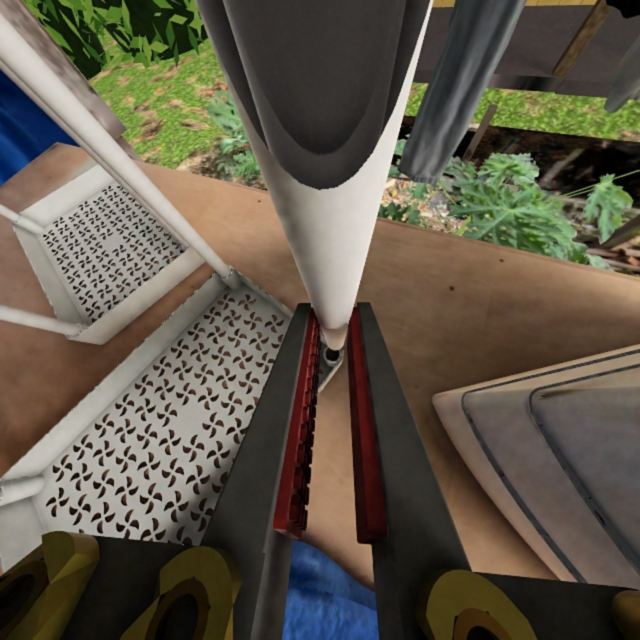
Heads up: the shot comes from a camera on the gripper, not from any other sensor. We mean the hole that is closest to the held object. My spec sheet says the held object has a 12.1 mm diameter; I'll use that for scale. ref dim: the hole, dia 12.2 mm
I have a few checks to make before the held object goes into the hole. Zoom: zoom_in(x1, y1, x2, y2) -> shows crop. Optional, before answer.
zoom_in(290, 280, 390, 380)
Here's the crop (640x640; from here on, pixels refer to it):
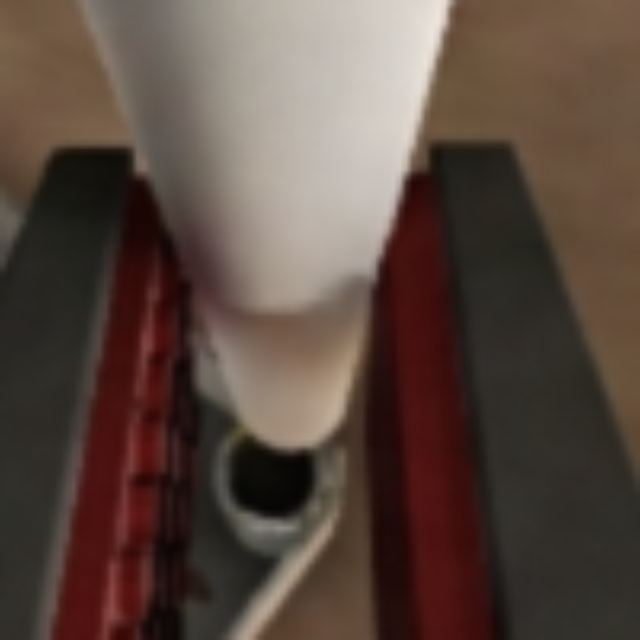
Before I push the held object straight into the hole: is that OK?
No. Tilt the held object's back end 7° up in the image, pivoting on its leading end. Move the held object 3.9 mm left and 2.0 mm down in the image. Then push it straight in.
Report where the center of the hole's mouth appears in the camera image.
(270, 473)
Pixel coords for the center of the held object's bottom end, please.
(290, 396)
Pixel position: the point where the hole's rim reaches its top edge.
(269, 428)
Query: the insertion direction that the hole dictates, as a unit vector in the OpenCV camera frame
[0.11, 0.35, 0.93]
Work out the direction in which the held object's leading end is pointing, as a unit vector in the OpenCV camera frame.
[0.08, 0.24, 0.97]
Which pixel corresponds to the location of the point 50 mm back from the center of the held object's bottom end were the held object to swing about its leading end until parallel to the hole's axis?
(269, 232)
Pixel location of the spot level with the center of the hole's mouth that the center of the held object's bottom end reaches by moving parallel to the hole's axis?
(298, 458)
